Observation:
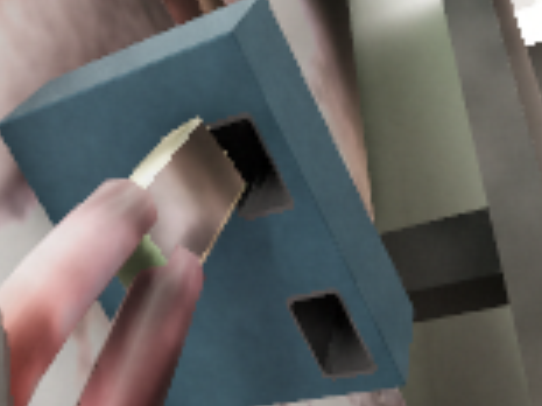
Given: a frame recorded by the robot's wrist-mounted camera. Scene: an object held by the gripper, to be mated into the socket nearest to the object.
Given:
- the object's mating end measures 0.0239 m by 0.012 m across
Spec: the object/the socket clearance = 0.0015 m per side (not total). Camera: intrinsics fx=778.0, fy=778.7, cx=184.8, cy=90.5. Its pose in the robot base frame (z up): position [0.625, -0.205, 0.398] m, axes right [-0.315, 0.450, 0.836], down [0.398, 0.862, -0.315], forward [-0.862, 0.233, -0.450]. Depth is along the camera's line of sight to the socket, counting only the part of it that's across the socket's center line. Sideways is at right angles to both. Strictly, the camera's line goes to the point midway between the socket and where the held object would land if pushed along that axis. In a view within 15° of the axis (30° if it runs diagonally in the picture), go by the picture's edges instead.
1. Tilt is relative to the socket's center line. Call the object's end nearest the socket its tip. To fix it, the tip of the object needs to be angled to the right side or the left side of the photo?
It needs to be angled to the right side.

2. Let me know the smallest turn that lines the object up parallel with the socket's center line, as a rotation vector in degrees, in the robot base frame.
[0, 4, 0]

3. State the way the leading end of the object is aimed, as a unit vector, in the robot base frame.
[-1.00, 0.00, -0.07]

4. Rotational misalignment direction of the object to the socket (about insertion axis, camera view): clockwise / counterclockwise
counterclockwise

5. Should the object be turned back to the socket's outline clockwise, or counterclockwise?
clockwise

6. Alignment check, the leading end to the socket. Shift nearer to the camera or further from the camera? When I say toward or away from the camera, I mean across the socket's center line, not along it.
Further

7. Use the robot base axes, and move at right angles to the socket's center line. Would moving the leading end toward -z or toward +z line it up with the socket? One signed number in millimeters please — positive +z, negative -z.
4.2

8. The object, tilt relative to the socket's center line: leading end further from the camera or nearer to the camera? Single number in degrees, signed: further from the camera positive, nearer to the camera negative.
3

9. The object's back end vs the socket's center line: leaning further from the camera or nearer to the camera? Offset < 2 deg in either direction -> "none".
Nearer

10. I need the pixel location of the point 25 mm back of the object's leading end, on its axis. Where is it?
(179, 205)

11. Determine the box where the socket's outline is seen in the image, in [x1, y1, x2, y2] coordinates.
[199, 116, 291, 216]

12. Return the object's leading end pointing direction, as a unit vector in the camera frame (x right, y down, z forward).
[0.26, -0.37, 0.89]

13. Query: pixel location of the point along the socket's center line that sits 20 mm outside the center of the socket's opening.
(225, 207)

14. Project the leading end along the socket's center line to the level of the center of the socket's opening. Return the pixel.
(215, 139)

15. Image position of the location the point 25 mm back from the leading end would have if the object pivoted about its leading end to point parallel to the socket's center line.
(173, 207)

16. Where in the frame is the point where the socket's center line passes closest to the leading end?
(236, 185)

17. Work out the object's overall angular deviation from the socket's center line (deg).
4 deg
